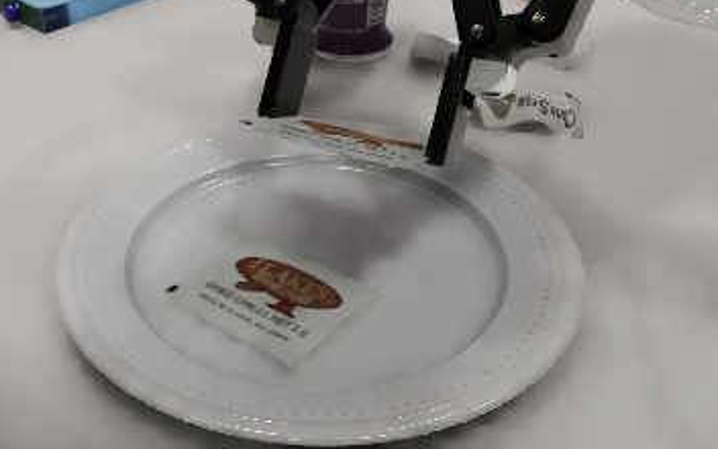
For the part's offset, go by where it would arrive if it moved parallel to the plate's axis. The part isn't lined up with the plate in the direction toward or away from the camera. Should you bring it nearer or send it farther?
Nearer

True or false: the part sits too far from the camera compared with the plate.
True

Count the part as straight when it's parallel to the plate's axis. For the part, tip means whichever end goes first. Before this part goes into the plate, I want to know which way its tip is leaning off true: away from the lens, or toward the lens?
Toward the lens

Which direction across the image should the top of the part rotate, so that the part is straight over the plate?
Left

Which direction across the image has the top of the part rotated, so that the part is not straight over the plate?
Right

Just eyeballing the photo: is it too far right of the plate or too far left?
It's too far right.

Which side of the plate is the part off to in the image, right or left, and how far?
Right, 12 mm
